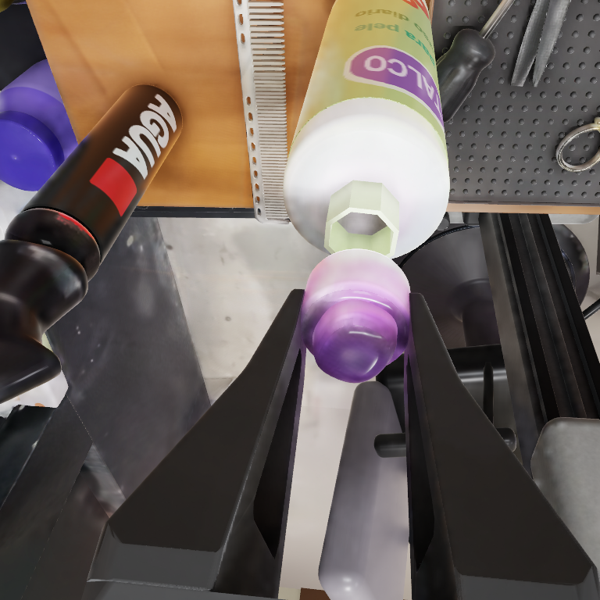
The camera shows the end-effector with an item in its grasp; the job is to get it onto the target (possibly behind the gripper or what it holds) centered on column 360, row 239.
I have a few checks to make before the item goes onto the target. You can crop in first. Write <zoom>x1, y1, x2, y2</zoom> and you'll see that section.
<zoom>260, 180, 500, 420</zoom>
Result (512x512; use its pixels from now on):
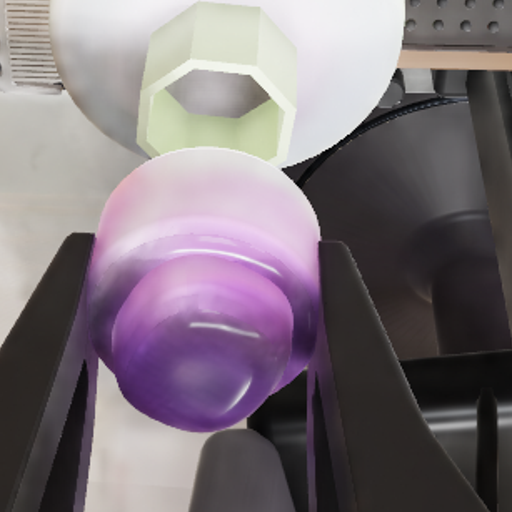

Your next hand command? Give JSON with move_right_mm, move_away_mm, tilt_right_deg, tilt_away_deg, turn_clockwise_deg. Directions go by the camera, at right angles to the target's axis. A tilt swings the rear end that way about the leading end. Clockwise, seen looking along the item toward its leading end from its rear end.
{"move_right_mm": -0.4, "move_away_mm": -2.6, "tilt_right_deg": 0, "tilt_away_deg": 7, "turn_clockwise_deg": 0}

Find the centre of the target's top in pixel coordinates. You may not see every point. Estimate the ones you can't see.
(214,127)

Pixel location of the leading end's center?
(208,237)

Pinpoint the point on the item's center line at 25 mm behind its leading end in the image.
(196,369)

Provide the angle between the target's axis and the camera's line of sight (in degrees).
37°

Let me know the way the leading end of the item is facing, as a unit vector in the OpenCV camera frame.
[0.14, -0.58, 0.80]

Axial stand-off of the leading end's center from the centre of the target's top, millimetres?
19.6 mm

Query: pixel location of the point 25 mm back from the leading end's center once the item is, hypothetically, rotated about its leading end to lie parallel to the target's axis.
(196,390)

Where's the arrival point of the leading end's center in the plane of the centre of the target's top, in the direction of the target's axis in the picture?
(216,142)
